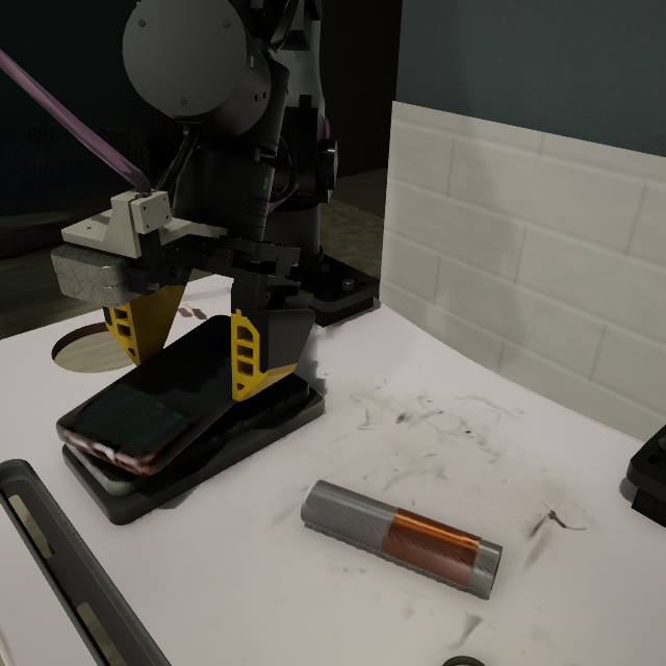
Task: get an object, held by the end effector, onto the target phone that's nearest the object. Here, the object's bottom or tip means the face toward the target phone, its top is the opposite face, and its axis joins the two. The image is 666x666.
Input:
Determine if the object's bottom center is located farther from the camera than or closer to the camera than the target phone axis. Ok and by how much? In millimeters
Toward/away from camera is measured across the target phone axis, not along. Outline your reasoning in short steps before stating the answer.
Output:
Bottom at [190, 387], target phone at [193, 405]
Gap along the axis ≈ 15.4 mm
Pushed straight on, it lands at [192, 406]
Its miss has a component of 0.3 px closer to the camera
Scale that way ≈ 0.9 px/mm
Offset = 0.3 / 0.9 = 0.3 mm
Final answer: 0.3 mm closer

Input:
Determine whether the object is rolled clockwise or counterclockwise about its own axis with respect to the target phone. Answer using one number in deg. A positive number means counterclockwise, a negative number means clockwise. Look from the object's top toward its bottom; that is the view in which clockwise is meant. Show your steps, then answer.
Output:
Across its bottom, its midline runs from [147, 372] to [237, 403]
Matched to the target phone, that would run from [161, 364] to [223, 412]
So it's rolled about 19° counterclockwise
Final answer: 19

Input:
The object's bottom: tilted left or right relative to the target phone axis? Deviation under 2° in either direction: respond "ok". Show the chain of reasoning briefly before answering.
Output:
Bottom at [190, 387]
10 mm back along its center line: [189, 374]
If it were straight, that would be at [189, 374]
The difference has a component of 0.1 px right
At about 1.61 px/mm, that's 0.1 / 1.61 = 0.1 mm
Its top leans asin(0.1 / 10) = 1° that way, so its bottom points left
Final answer: ok

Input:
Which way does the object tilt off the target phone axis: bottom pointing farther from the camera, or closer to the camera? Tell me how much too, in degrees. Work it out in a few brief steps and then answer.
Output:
If it were straight, the object would be seen about 55° from end-on
It's seen about 56° from end-on
Its top leans 56 - 55 = 1° farther from the camera, so its bottom points closer to the camera
Final answer: 1° closer

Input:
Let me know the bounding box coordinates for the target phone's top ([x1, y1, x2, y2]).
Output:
[58, 345, 313, 490]

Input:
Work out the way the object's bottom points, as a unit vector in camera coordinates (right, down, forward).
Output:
[-0.02, 0.87, 0.49]

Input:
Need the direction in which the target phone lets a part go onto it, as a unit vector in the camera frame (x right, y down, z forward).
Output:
[-0.02, 0.86, 0.50]
